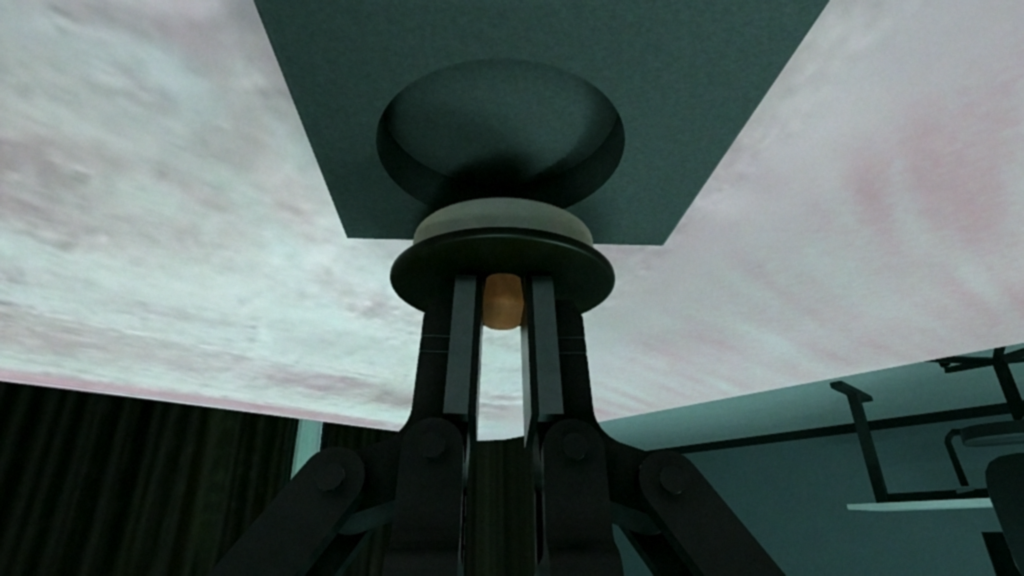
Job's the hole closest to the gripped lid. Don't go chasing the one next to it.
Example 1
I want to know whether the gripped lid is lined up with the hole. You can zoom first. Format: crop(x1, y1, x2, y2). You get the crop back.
crop(310, 0, 810, 500)
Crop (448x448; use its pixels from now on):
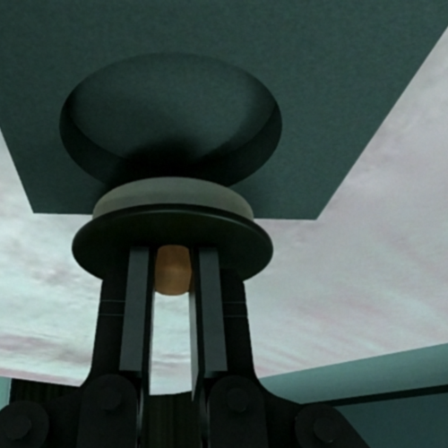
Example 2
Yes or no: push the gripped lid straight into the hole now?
No. Shift the gripped lid 22 mm nearer to the camera. Then guide it straight in.
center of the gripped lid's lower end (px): [173, 219]
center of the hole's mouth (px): [171, 139]
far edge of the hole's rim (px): [172, 197]
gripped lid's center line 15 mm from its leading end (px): [172, 264]
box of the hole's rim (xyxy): [59, 52, 282, 197]
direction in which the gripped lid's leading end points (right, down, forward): [0.00, -0.92, 0.40]
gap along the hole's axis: 13 mm
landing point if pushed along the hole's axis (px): [172, 183]
